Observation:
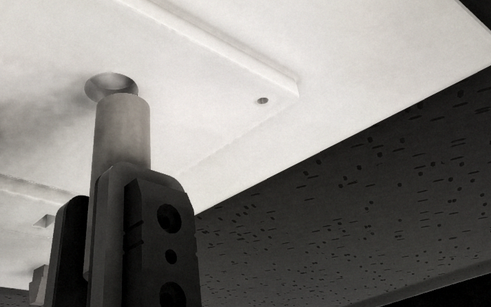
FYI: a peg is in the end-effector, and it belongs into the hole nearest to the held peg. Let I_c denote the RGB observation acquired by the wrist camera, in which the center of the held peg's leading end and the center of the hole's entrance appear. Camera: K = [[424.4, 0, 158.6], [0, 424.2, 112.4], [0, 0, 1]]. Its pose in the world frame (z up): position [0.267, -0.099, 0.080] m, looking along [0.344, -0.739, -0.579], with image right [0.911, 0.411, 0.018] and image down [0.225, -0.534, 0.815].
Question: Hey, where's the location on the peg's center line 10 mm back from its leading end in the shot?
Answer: (122, 136)

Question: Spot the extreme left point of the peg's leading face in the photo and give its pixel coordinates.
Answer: (96, 107)

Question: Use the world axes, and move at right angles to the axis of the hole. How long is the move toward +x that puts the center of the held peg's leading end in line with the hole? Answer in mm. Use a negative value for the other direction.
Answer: -2.2

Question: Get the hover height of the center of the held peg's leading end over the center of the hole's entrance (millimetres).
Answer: 10.6

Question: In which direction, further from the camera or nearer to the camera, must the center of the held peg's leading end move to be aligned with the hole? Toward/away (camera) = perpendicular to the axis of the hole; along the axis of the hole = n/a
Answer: Further

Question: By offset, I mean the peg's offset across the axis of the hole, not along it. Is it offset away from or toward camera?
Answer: Toward

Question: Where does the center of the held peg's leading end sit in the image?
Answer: (123, 108)

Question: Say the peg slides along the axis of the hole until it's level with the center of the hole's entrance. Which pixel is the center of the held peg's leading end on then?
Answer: (124, 81)

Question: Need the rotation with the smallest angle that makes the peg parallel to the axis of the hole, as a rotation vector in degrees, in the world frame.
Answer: [0, 0, 0]

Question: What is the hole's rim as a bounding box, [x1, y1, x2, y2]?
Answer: [84, 73, 138, 106]

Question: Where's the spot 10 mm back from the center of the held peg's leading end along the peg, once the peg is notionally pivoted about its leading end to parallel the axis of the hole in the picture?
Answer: (122, 136)

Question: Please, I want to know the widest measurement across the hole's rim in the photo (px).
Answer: 53

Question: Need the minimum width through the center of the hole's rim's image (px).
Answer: 33

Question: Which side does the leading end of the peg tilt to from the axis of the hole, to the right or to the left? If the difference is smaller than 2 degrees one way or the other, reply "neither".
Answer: neither

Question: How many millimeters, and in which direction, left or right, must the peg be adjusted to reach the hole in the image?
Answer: 4.0 mm, left

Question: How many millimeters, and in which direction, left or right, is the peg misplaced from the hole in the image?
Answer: 4.0 mm, right

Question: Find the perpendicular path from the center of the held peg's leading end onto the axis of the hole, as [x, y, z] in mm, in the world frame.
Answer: [-2.2, -6.0, 0.0]

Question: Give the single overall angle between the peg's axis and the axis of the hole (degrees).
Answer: 0
